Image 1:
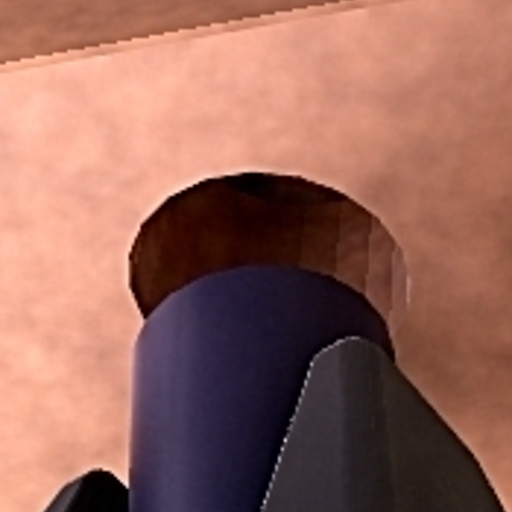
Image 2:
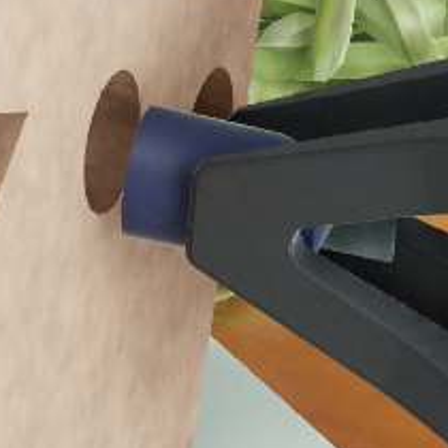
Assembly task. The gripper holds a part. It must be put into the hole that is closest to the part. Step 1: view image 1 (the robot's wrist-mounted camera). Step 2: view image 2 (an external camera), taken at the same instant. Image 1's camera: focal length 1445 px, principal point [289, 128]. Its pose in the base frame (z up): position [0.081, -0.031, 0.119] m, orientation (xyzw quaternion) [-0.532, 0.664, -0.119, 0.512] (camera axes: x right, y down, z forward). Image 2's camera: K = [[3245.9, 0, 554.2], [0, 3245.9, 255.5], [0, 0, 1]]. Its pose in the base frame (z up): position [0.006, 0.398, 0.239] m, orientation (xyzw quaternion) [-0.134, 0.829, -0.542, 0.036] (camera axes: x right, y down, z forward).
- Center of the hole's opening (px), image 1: [268, 284]
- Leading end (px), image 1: [263, 363]
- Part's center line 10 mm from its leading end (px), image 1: [269, 474]
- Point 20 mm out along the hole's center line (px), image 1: [234, 507]
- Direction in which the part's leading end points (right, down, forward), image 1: [-0.06, -0.59, 0.81]
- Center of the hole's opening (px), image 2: [112, 142]
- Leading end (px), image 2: [139, 170]
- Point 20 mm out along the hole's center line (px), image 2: [250, 168]
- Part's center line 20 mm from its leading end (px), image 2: [282, 201]
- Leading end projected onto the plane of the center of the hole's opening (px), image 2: [107, 164]
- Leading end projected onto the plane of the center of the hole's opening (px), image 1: [270, 316]
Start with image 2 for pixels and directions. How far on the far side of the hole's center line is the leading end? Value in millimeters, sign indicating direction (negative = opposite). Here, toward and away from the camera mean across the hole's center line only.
-0.4
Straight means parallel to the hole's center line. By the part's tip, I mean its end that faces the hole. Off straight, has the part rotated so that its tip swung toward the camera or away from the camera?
Toward the camera
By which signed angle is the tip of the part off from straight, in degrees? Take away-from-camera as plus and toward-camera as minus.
-8°
